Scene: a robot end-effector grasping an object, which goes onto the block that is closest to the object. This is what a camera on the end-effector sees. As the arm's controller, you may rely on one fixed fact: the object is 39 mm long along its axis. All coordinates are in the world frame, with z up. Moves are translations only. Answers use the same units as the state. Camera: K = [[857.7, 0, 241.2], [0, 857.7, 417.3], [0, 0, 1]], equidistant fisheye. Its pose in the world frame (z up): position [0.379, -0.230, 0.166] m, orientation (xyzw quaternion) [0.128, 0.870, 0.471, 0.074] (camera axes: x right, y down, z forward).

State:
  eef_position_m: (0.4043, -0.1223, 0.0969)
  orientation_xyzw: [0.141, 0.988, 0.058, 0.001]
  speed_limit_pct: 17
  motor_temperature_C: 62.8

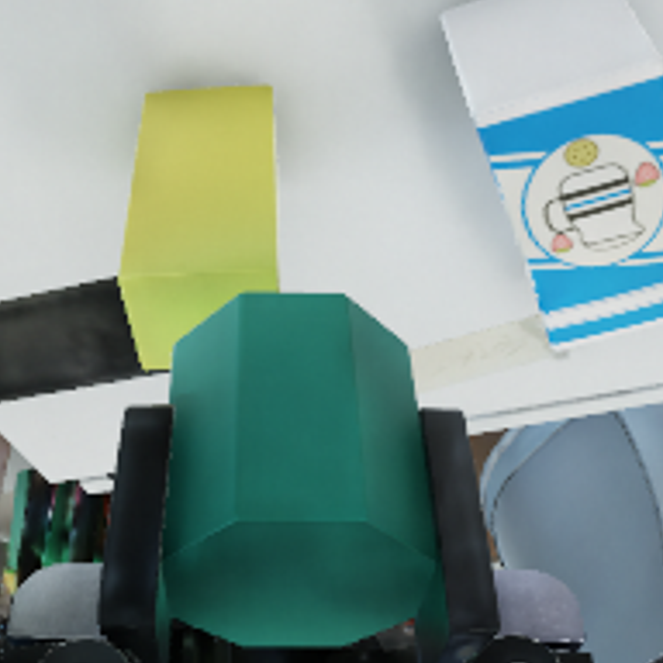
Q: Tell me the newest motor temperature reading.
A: 62.8 C
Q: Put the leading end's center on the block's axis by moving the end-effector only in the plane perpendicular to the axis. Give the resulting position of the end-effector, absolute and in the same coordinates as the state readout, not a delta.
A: (0.4238, -0.1112, 0.0969)
